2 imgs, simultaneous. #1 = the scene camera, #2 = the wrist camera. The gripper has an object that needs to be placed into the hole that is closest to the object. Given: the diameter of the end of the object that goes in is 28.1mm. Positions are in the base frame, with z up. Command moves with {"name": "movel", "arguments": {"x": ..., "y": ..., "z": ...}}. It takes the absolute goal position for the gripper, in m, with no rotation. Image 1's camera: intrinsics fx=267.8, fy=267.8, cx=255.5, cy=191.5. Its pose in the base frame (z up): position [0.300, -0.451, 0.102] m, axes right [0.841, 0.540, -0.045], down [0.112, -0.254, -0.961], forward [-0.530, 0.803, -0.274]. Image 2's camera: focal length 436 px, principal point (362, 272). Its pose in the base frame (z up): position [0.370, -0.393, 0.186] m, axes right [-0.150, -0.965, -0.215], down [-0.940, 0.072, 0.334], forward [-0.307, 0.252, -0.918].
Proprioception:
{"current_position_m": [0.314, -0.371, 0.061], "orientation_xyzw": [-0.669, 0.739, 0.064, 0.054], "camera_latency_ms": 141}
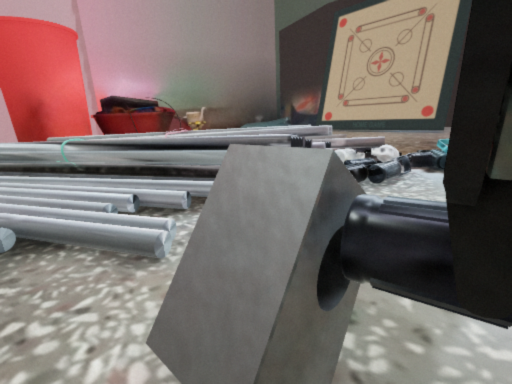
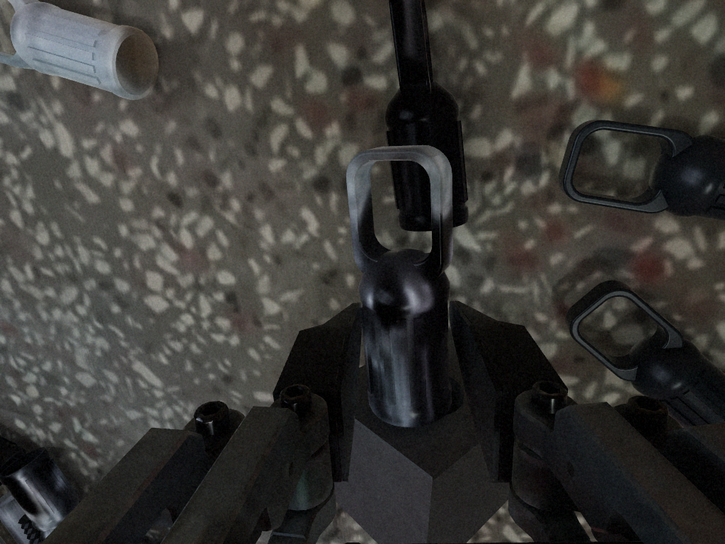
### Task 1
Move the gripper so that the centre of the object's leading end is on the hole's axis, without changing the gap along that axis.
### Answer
{"name": "movel", "arguments": {"x": 0.313, "y": -0.375, "z": 0.050}}
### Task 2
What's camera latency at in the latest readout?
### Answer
141 ms
